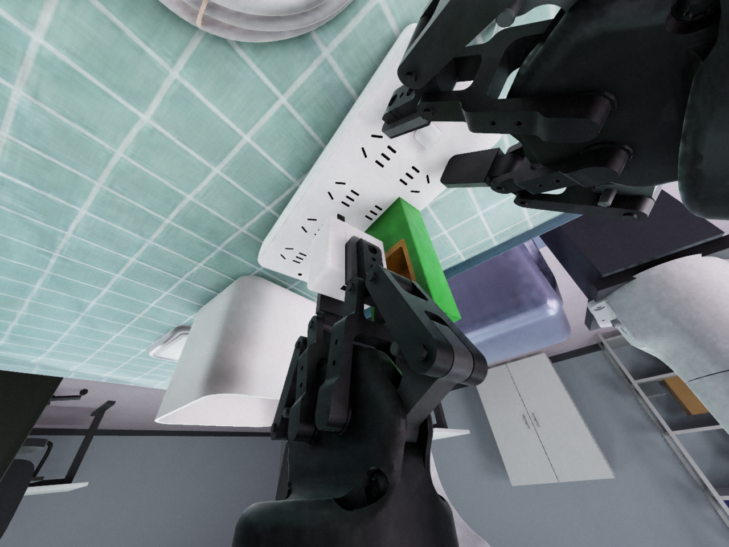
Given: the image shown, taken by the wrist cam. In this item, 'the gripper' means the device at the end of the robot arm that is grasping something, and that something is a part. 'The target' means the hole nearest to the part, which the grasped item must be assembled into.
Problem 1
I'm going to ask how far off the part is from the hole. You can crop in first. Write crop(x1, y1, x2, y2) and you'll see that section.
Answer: crop(290, 200, 460, 370)
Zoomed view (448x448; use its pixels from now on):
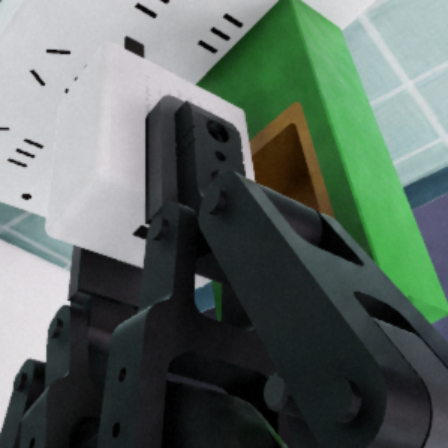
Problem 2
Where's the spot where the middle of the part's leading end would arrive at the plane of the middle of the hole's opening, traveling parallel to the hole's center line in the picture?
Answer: (237, 201)
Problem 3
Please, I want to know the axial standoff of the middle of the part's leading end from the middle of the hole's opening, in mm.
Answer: 4.4
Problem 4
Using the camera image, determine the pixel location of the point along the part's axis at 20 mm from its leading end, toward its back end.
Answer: (166, 171)
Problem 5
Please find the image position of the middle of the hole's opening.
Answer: (273, 218)
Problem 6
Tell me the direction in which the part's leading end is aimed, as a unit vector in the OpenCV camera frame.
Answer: [0.81, 0.34, 0.47]
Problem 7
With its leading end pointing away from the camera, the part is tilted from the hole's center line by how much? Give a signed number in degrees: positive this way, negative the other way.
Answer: -5
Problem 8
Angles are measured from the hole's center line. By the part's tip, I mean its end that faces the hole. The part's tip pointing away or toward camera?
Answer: toward
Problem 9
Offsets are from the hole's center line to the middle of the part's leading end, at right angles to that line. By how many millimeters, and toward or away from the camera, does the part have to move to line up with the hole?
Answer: 17.7 mm toward the camera.
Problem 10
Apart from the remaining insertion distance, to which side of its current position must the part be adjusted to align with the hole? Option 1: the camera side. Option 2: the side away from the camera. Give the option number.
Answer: 1
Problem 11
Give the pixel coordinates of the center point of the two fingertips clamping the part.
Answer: (152, 176)
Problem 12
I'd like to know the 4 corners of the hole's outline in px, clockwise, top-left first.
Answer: (225, 178), (294, 119), (336, 270), (251, 324)
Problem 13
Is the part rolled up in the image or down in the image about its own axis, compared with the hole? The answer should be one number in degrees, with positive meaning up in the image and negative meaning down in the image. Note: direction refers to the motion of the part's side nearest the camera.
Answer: 0
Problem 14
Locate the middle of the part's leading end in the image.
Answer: (225, 196)
